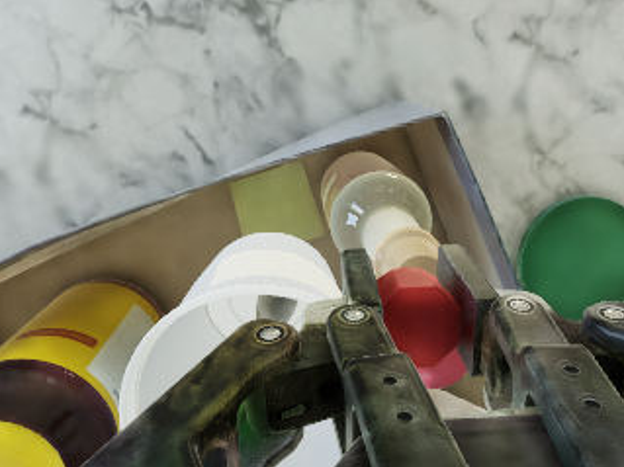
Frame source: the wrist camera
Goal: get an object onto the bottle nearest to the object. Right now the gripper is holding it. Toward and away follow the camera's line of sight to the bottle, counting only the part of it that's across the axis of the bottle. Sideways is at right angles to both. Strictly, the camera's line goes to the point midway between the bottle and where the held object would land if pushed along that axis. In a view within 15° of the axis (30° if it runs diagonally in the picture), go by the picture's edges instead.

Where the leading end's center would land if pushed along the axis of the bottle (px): [389, 274]
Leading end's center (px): [406, 306]
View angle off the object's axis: 25 degrees
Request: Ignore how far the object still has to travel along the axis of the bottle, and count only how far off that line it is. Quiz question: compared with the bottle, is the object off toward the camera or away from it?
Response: Toward it
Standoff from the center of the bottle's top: 29 mm
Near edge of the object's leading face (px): [385, 272]
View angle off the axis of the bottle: 23 degrees
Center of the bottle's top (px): [420, 280]
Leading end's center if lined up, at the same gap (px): [443, 312]
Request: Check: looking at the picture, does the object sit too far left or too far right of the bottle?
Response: Too far left
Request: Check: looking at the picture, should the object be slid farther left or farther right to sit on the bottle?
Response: Farther right
